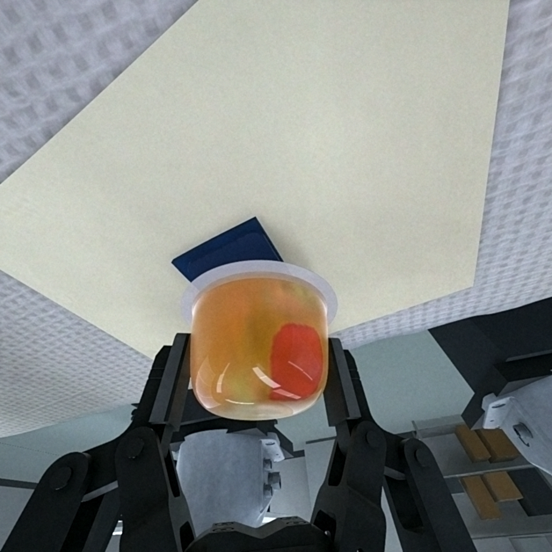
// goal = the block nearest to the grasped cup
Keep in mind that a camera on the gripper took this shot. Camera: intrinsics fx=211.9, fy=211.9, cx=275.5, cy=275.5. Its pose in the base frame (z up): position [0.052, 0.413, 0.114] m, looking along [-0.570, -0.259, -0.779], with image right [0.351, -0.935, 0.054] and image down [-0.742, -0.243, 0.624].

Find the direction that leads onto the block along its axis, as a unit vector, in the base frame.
[0.00, 0.00, -1.00]
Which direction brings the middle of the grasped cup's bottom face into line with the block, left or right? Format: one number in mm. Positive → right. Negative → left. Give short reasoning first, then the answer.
Leading end at (259, 317), block at (244, 281)
Gap along the axis ≈ 32.9 mm
Pushed straight on, it lands at (259, 281)
Its miss has a component of 15.2 px right
Scale that way ≈ 1.42 px/mm
Offset = 15.2 / 1.42 = 10.7 mm
Answer: -10.7
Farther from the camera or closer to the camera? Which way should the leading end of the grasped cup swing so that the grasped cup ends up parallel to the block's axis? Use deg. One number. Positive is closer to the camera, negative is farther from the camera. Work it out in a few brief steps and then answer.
If it were straight, the grasped cup would be seen about 50° from end-on
It's seen about 58° from end-on
Its tail end leans 58 - 50 = 8° farther from the camera, so its leading end points closer to the camera
Answer: -8
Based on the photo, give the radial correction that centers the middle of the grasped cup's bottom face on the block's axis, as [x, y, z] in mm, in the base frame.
[-3.6, 10.1, 0.0]
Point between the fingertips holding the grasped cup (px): (260, 341)
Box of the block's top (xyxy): [181, 228, 299, 319]
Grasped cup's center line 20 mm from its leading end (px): (259, 350)
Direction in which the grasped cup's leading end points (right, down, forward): [-0.04, -0.73, 0.68]
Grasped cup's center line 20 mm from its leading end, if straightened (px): (259, 347)
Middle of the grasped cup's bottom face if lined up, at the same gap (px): (241, 317)
